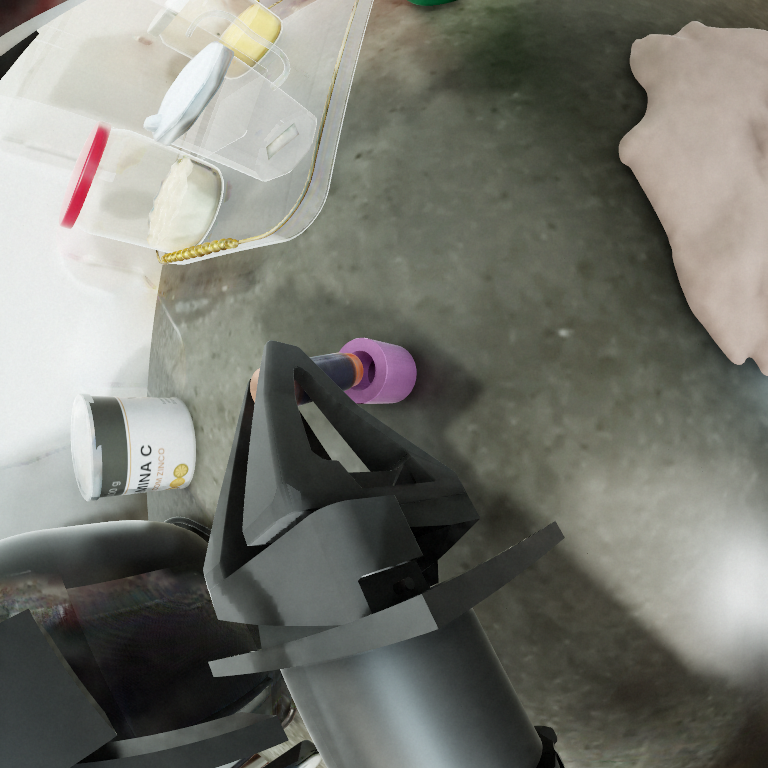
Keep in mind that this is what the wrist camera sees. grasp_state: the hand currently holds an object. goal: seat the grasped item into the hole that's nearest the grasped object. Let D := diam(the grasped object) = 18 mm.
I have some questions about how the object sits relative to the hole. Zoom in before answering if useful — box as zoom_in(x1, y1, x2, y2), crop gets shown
zoom_in(270, 300, 410, 440)
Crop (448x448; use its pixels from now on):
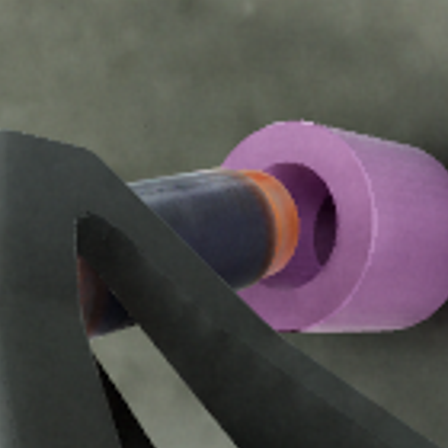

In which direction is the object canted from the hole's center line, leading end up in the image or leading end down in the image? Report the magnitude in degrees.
10° up

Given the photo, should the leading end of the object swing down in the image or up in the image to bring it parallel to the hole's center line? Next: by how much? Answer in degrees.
10° down

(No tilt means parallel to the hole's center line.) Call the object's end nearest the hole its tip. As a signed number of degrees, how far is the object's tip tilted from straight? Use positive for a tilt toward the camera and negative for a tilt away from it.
-7°

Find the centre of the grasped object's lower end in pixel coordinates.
(252, 223)

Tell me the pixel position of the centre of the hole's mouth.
(283, 226)

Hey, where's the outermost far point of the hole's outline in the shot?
(233, 220)

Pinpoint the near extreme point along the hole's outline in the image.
(337, 231)

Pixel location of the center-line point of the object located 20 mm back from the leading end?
(176, 242)

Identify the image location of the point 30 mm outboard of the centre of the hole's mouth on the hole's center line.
(153, 212)

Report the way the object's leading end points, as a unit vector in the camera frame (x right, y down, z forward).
[0.44, -0.16, 0.88]

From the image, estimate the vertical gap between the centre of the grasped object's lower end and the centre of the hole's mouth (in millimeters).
8

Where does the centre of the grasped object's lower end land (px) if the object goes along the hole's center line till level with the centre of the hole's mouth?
(283, 226)
